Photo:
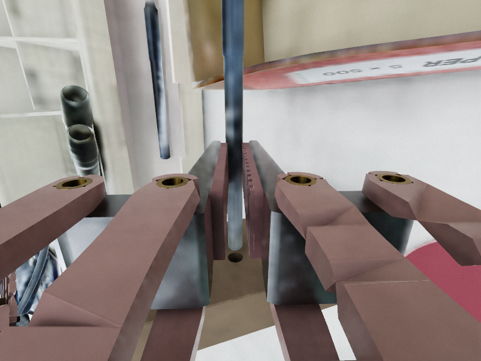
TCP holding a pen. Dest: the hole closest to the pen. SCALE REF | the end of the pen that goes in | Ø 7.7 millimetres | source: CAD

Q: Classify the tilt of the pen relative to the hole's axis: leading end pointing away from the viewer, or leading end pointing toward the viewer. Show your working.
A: Leading end at [235, 246]
50 mm back along its center line: [234, 161]
If it were straight, that would be at [235, 158]
The difference has a component of 2.1 px toward the viewer
At about 0.57 px/mm, that's 2.1 / 0.57 = 3.7 mm
Its tail end leans asin(3.7 / 50) = 4° that way, so its leading end points away from the viewer
So: Away

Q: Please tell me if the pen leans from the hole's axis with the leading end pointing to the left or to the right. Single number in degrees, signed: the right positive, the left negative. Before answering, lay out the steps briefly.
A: Leading end at [235, 246]
50 mm back along its center line: [234, 161]
If it were straight, that would be at [235, 158]
The difference has a component of 1.1 px to the left
At about 2.12 px/mm, that's 1.1 / 2.12 = 0.5 mm
Its tail end leans asin(0.5 / 50) = 1° that way, so its leading end points to the right
So: +1

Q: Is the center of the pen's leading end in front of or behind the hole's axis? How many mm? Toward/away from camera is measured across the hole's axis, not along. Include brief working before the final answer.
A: Leading end at [235, 246], hole at [235, 257]
Gap along the axis ≈ 5.0 mm
Pushed straight in, it lands at [235, 254]
Its miss has a component of 2.8 px away from the viewer
Scale that way ≈ 1.15 px/mm
Offset = 2.8 / 1.15 = 2.4 mm
So: Behind, 2.4 mm
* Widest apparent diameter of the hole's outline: 15 px
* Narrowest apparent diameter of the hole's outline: 10 px
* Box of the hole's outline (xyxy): [227, 252, 243, 262]
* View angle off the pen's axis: 50°
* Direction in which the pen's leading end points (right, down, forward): [0.00, 0.91, 0.42]
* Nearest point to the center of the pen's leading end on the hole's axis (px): [235, 249]
